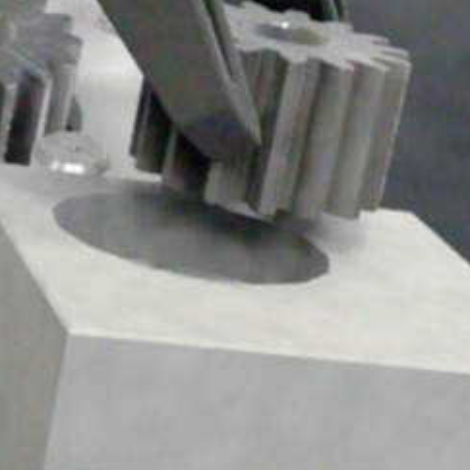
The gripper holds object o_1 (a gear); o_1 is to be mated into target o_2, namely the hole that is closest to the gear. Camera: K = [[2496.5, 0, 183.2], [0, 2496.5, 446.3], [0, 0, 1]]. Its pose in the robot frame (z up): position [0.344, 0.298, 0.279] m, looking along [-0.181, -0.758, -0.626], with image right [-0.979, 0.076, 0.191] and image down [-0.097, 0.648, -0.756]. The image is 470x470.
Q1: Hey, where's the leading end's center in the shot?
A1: (253, 180)

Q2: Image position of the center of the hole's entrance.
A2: (191, 237)

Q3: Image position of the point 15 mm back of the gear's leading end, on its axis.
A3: (272, 92)

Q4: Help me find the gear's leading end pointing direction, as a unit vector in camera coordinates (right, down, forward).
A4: [-0.19, 0.92, 0.35]

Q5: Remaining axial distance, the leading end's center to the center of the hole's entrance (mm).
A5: 8 mm

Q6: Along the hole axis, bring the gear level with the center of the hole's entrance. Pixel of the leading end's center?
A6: (244, 223)

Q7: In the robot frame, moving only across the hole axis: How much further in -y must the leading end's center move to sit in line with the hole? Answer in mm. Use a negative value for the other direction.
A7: -12

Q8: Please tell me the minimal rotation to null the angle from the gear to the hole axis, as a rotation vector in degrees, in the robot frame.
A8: [1, 0, 0]

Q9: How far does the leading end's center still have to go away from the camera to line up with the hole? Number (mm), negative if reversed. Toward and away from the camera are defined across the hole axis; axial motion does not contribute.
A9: -15

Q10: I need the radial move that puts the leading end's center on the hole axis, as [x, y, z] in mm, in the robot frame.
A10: [10.9, 12.3, 4.6]

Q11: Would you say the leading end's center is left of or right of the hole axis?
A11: Right

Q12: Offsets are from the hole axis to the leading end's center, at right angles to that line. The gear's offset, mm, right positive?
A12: 8 mm

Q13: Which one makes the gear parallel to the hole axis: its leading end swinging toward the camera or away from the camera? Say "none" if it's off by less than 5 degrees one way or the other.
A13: none

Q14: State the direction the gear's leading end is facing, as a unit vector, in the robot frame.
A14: [0.03, 0.31, -0.95]
